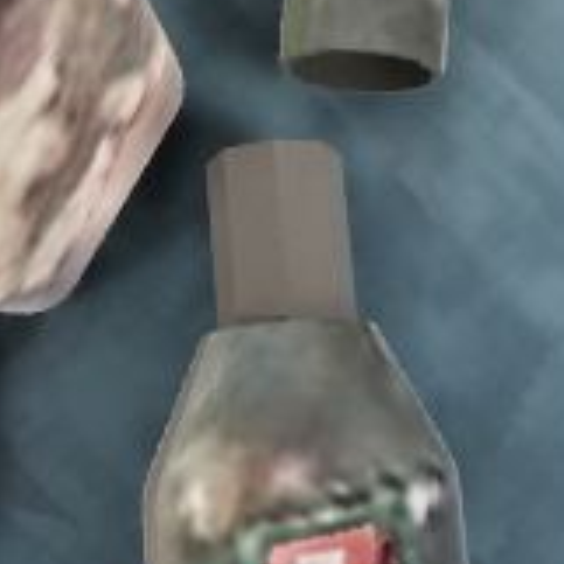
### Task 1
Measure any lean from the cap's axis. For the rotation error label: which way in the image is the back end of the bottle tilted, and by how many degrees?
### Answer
Right, 9°

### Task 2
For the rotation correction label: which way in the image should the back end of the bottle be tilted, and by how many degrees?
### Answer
Left, 9°

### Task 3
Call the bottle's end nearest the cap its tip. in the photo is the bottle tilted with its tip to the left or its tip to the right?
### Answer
left

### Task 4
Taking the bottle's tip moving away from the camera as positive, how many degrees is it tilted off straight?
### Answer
5°

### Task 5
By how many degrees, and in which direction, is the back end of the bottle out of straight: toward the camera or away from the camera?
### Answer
5°, toward the camera

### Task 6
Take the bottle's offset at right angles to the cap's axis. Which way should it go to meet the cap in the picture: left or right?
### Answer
Right

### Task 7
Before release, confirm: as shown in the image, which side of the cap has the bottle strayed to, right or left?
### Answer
Left

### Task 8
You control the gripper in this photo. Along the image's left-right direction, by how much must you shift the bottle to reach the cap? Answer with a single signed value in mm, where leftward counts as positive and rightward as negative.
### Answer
-13.5 mm
